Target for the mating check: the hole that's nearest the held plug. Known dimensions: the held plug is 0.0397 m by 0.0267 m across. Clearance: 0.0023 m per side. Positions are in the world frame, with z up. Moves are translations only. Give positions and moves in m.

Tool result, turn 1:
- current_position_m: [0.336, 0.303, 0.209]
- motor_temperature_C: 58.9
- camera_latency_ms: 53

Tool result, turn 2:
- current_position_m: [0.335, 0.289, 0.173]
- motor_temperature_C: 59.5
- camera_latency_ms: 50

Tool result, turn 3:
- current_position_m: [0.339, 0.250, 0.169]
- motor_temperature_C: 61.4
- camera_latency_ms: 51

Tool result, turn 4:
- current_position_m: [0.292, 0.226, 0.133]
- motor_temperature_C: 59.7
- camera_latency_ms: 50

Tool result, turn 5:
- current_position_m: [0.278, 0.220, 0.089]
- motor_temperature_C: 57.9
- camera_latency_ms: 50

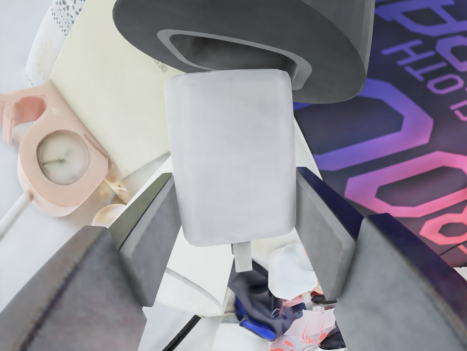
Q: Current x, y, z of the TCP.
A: [0.278, 0.220, 0.089]

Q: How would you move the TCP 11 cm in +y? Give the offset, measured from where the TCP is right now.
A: [0.000, 0.110, 0.000]

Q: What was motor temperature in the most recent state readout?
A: 57.9 C
